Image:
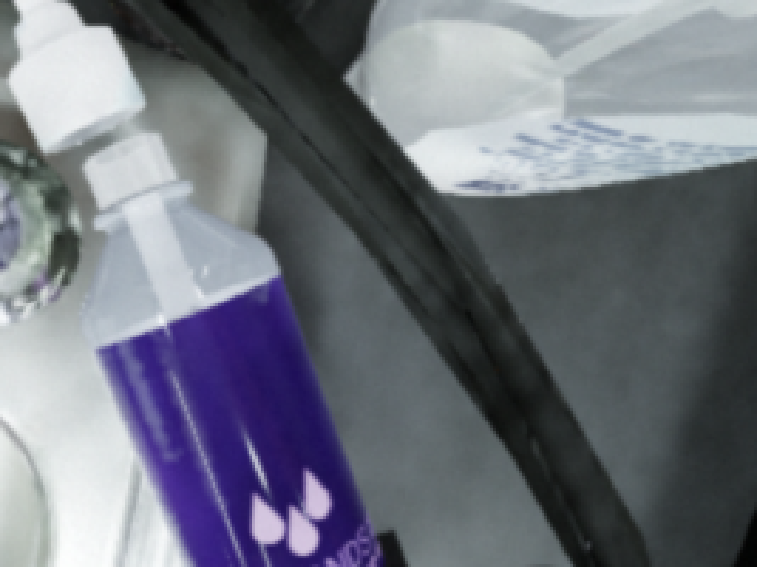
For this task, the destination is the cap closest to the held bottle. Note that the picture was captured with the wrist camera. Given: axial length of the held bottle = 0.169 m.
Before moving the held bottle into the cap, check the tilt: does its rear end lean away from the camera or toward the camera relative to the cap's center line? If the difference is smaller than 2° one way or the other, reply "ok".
Toward
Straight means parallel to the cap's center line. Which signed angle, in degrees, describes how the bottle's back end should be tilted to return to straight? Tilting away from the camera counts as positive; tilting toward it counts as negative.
+6°
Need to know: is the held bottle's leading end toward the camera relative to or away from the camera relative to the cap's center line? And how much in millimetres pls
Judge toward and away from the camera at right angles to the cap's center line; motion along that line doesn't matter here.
Unclear from this view: somewhere between 1.0 mm away and 19.0 mm away. I'd look again from closer, or from another side.
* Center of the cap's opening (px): (94, 129)
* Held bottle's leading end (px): (120, 151)
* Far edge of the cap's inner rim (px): (97, 134)
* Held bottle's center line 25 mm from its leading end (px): (163, 257)
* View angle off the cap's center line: 83°
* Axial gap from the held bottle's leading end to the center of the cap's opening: 5.8 mm
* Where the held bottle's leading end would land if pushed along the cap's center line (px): (109, 125)
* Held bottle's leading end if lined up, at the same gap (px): (106, 155)
